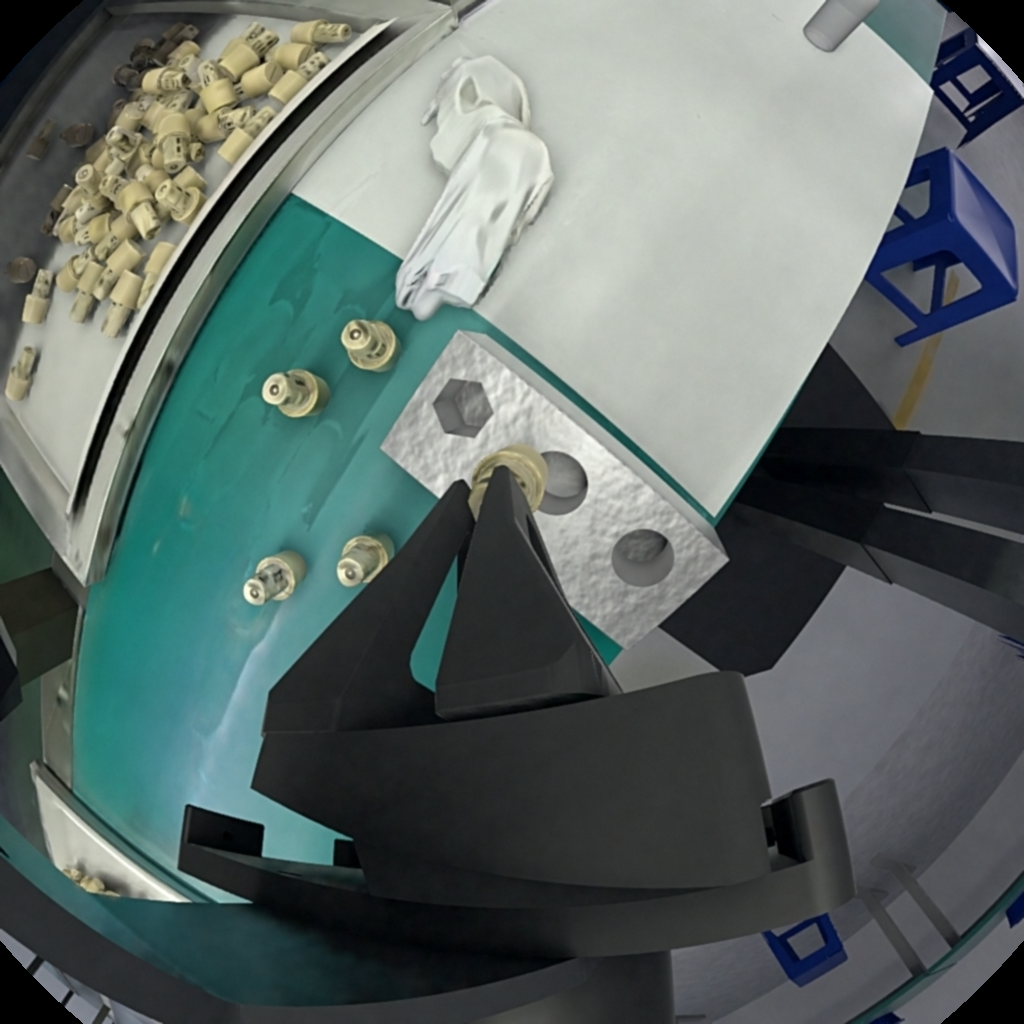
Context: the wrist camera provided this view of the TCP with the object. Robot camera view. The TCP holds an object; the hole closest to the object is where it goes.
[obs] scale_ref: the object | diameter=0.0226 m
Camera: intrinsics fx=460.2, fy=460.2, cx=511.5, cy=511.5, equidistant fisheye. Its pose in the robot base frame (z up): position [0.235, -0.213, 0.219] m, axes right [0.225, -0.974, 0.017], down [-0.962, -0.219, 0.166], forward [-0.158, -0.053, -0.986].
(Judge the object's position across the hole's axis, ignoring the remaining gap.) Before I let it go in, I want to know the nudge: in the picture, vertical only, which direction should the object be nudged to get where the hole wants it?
Down
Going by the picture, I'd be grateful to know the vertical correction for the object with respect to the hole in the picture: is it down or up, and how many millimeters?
Down, 6.1 mm
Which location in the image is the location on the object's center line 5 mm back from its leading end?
(516,475)
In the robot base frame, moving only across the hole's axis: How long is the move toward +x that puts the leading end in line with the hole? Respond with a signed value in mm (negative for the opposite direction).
-3.9
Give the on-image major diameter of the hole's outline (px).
68 px
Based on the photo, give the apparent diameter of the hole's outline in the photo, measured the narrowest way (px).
63 px
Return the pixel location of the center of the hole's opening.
(554,483)
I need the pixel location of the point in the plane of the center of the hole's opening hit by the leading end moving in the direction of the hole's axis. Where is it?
(525,465)
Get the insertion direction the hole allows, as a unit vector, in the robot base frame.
[0.21, -0.20, -0.96]
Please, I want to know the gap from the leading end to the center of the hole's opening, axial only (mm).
10.0 mm
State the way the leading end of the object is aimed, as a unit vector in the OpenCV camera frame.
[0.22, -0.33, 0.92]
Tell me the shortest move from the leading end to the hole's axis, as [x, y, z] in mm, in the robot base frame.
[-3.9, -11.8, 1.6]
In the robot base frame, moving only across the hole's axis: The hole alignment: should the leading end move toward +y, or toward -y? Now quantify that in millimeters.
-y, 11.8 mm
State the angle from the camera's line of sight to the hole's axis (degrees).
17°
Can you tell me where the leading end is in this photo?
(519,472)
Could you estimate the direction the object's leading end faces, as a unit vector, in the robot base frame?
[0.22, -0.19, -0.96]
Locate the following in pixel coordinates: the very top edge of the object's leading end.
(519,443)
